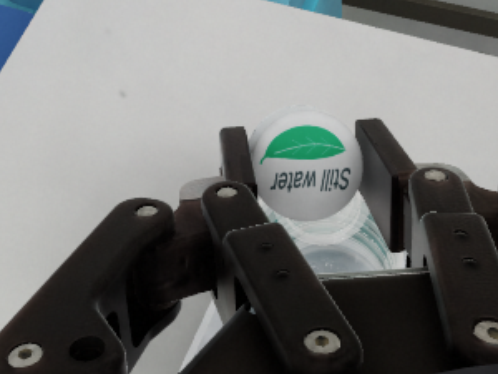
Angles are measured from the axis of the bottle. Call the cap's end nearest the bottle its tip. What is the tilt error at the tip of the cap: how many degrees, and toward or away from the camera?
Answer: 31° away from the camera
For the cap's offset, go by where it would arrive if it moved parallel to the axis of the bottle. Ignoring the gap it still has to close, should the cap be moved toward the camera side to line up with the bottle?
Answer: Yes
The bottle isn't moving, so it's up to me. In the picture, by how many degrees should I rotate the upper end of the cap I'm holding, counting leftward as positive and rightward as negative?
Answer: 8°
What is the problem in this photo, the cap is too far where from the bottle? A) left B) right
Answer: A
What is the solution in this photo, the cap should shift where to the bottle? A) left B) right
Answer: B
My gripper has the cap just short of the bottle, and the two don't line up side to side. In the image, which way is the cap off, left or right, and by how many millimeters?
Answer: Left, 5.3 mm
